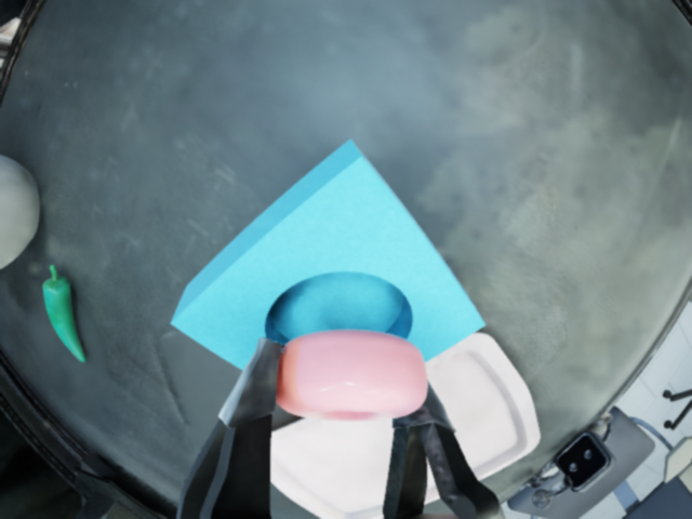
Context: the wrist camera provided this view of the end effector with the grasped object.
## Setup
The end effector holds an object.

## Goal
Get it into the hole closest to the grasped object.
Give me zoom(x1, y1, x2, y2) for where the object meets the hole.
zoom(190, 200, 500, 510)
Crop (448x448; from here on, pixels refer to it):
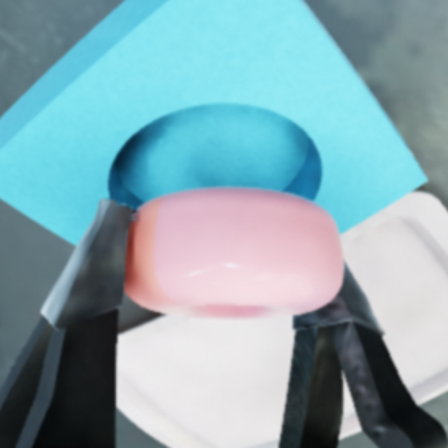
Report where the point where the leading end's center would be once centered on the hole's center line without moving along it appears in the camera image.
(220, 216)
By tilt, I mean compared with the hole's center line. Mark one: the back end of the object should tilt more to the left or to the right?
right
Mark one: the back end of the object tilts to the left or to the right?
left
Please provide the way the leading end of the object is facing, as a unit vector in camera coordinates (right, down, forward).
[0.02, -0.82, 0.57]
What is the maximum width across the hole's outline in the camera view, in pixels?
215
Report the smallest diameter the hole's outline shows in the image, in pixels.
149
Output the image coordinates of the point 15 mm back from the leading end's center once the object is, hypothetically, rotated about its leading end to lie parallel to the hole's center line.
(238, 260)
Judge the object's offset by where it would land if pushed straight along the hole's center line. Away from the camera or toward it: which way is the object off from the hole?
away
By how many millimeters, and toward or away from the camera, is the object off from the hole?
1.0 mm away from the camera.
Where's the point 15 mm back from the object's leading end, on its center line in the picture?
(231, 269)
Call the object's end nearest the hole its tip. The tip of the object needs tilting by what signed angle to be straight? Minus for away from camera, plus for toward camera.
-21°
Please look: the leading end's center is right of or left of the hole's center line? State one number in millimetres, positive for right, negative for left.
3.1
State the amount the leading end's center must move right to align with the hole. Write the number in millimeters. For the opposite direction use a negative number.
-3.1
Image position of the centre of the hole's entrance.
(216, 191)
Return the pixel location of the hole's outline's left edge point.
(111, 203)
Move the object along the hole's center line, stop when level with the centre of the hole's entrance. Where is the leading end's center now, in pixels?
(227, 191)
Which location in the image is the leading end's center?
(231, 217)
